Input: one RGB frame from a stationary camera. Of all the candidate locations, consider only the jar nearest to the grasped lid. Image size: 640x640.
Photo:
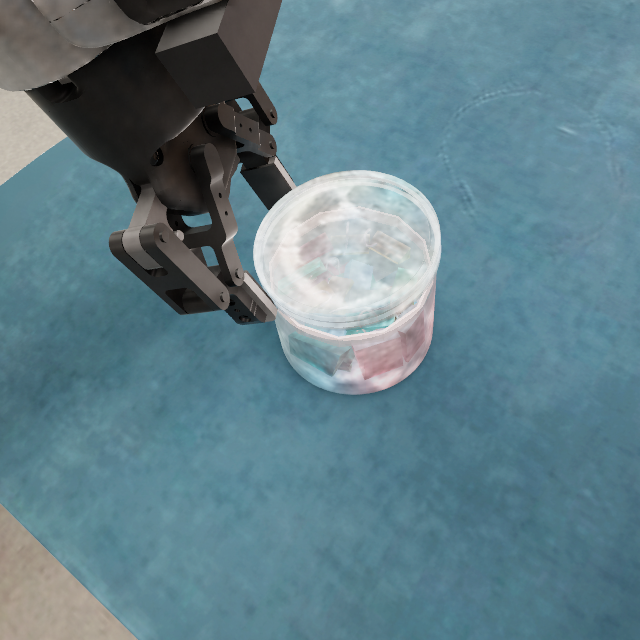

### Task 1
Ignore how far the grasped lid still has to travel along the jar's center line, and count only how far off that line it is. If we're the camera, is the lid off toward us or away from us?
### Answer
away from us

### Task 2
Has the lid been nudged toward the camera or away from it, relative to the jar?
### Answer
Away from it

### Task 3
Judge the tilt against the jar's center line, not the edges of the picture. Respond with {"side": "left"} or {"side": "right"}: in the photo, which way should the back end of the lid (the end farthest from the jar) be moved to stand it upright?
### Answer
{"side": "right"}

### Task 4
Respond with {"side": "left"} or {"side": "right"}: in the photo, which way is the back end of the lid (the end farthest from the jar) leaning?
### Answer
{"side": "left"}

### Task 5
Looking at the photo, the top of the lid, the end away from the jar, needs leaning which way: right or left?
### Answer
right
